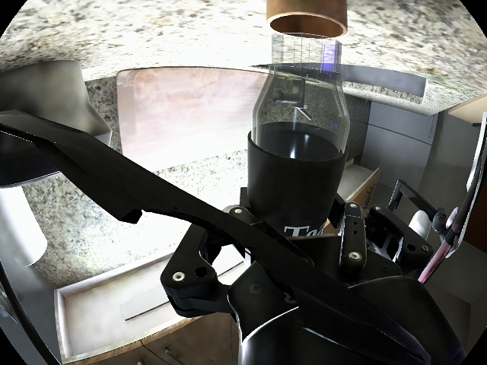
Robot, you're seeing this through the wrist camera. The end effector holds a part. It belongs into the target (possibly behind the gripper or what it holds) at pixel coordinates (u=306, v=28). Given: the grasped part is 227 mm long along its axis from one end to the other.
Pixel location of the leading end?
[306, 38]

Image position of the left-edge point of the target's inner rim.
[270, 26]

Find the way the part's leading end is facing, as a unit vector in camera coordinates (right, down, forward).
[-0.01, -0.82, -0.58]

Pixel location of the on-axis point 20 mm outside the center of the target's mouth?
[305, 59]

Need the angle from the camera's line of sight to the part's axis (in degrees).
82°

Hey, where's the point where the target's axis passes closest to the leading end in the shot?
[306, 38]

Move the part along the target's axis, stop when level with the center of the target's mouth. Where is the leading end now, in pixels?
[306, 28]

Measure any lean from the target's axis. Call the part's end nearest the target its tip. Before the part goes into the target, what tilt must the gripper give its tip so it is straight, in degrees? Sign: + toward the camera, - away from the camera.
-9°

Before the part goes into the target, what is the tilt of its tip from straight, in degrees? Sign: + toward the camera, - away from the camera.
+9°

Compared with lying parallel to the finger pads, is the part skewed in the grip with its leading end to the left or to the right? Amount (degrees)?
Right, 1°

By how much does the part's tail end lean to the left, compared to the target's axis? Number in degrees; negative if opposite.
0
